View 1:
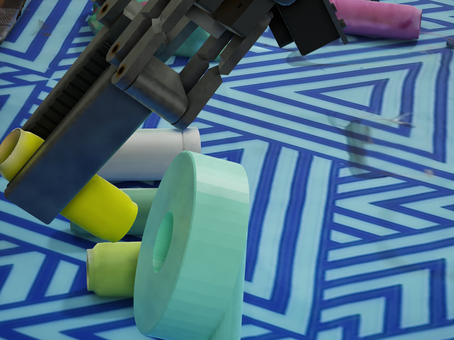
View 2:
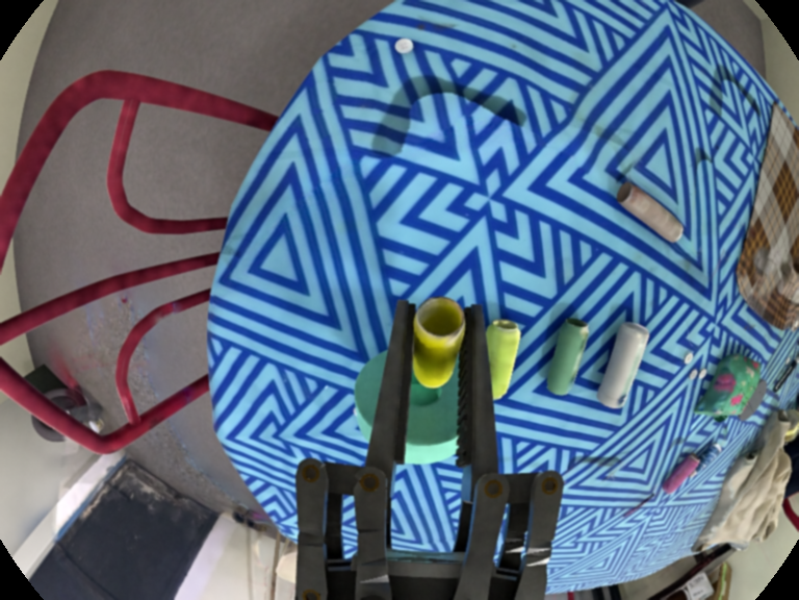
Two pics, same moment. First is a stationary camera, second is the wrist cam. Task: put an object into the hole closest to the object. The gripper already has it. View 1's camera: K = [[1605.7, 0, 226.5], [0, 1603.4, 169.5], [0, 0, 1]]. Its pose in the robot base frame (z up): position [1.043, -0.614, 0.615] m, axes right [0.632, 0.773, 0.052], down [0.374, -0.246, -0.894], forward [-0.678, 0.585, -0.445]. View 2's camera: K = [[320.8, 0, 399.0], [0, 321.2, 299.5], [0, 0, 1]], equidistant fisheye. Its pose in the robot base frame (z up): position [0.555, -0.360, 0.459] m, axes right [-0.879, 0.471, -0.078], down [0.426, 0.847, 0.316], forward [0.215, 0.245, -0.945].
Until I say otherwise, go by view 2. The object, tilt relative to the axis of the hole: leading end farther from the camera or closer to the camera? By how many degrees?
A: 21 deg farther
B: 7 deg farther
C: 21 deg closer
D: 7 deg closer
A
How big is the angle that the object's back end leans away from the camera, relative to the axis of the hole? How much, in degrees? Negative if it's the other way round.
-21
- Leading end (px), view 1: (123, 222)
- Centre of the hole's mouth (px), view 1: (162, 241)
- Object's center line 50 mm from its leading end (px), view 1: (21, 157)
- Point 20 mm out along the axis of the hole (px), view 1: (114, 230)
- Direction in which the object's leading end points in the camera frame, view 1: [0.75, 0.51, 0.41]
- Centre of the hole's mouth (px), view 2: (419, 388)
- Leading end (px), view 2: (432, 371)
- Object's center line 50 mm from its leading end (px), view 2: (439, 325)
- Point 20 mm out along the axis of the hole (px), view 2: (422, 364)
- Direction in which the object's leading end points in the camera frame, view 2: [0.04, 0.56, 0.82]
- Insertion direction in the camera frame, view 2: [-0.03, 0.82, 0.57]
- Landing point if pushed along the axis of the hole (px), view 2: (429, 390)
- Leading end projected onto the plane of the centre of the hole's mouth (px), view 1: (162, 232)
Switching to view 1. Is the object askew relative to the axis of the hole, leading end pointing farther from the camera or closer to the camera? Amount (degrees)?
Farther, 11 deg
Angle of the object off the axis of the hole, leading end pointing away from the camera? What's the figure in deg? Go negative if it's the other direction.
11
